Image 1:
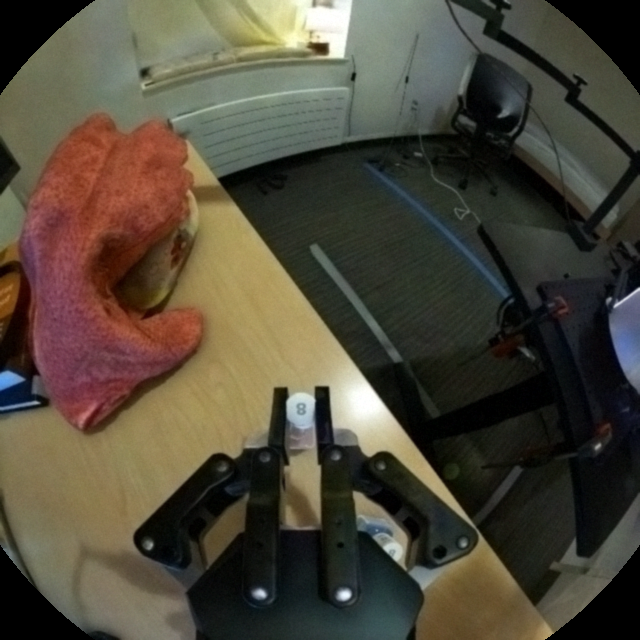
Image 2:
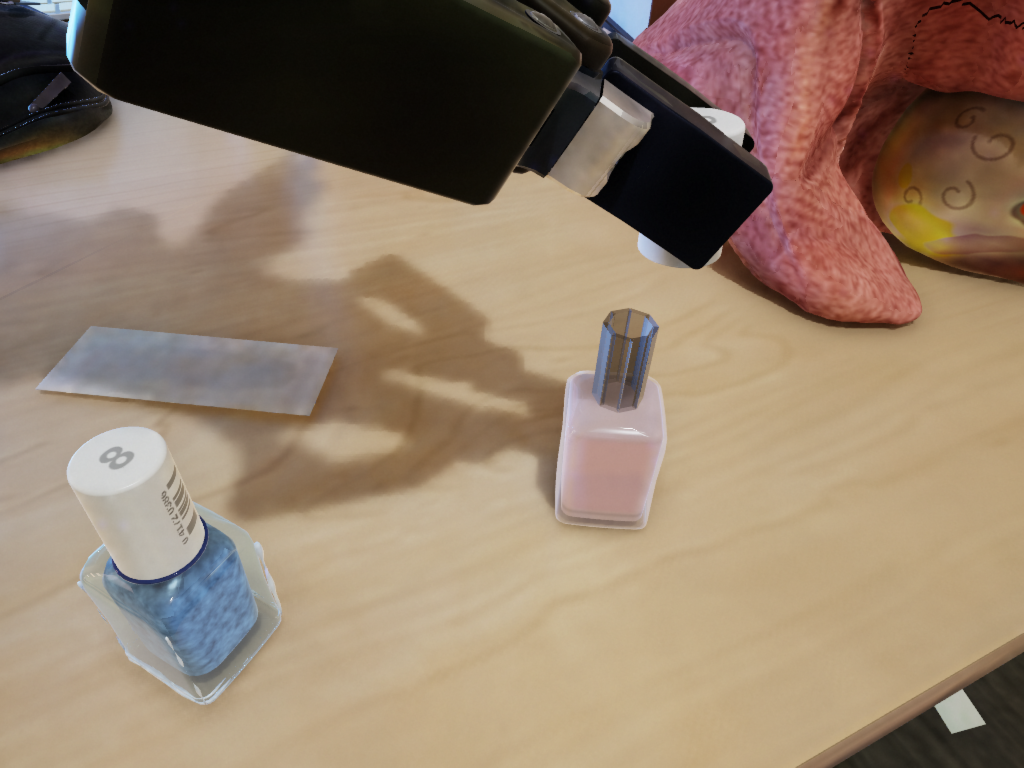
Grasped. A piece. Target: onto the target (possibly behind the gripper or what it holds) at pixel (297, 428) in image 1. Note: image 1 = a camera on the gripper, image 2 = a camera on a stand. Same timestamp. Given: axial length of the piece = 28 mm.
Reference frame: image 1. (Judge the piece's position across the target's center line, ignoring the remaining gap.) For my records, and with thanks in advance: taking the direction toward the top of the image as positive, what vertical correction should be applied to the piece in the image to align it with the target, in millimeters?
-7 mm
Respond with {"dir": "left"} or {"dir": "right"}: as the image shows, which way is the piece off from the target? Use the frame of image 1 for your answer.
{"dir": "right"}
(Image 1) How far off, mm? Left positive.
-3 mm
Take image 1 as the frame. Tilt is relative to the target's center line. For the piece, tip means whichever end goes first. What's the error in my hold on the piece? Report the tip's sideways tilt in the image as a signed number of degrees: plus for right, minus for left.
3.6°
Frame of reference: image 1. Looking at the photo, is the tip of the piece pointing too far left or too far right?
It's pointing too far right.
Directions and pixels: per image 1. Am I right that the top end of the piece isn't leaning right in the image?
Yes
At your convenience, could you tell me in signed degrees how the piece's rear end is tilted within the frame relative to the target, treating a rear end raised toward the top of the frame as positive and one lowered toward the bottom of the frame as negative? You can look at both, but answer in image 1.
-2.3°
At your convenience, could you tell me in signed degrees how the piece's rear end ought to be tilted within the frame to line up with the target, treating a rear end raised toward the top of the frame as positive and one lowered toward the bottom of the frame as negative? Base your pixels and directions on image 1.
+2.3°
